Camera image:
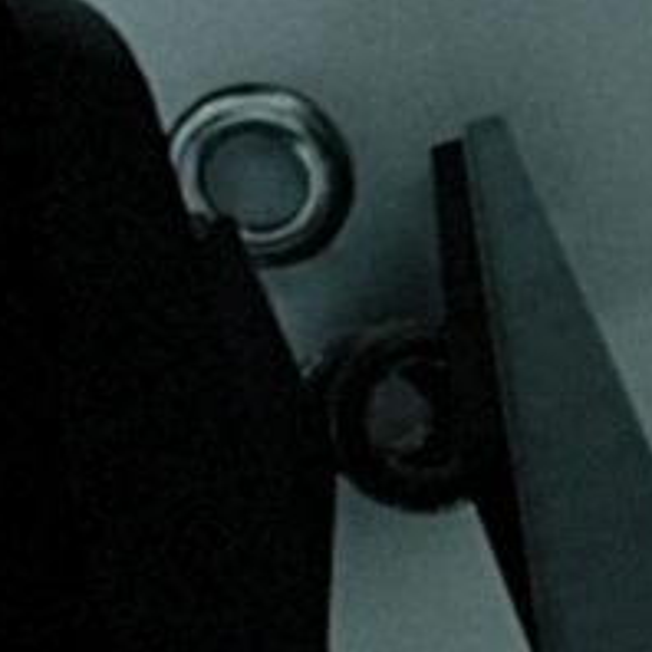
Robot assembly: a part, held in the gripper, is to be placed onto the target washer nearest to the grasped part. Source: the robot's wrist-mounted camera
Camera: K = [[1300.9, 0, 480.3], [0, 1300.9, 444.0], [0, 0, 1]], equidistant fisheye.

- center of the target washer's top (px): (378,413)
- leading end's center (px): (425,415)
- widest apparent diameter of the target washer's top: 182 px
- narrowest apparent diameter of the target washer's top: 151 px
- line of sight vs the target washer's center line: 33.8 deg
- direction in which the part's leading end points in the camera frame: [0.13, 0.06, 0.99]
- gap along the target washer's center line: 9 mm
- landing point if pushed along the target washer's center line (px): (429,367)
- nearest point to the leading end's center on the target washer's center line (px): (370,462)

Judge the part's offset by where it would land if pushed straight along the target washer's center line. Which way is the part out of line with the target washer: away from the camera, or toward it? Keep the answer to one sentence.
It is out of line toward the camera.

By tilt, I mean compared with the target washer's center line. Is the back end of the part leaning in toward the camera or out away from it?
toward

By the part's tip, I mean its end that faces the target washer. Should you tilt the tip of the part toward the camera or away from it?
toward

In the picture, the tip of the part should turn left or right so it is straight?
left

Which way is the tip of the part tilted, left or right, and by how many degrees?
Right, 11.3 degrees
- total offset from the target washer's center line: 8 mm
